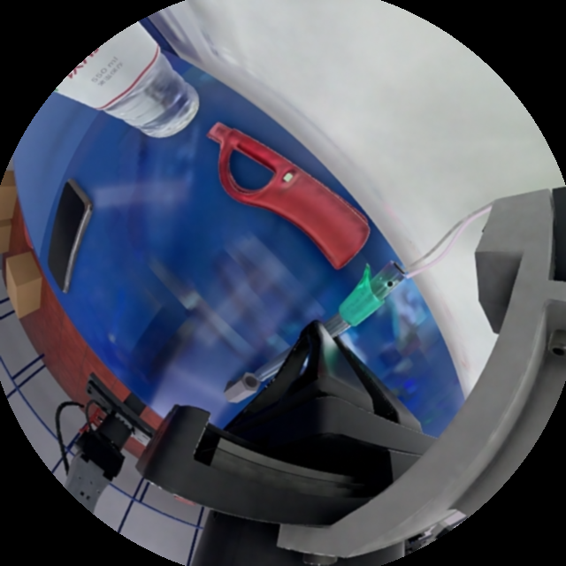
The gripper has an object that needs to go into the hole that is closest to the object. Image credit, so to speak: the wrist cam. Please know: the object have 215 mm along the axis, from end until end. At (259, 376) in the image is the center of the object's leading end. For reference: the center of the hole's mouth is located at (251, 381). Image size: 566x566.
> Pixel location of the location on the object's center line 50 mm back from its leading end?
(295, 352)

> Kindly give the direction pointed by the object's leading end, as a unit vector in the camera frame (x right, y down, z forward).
[-0.55, 0.63, 0.55]

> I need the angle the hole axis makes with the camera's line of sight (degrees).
34°

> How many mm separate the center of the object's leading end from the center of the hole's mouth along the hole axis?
21.3 mm

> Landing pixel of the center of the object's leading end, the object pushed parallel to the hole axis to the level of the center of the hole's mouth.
(247, 384)

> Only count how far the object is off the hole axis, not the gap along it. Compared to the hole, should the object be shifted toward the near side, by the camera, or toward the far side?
Toward the far side, 4.6 mm.

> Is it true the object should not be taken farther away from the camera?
No

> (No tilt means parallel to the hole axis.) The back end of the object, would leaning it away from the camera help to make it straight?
Yes

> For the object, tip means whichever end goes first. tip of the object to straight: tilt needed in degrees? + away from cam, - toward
-2°
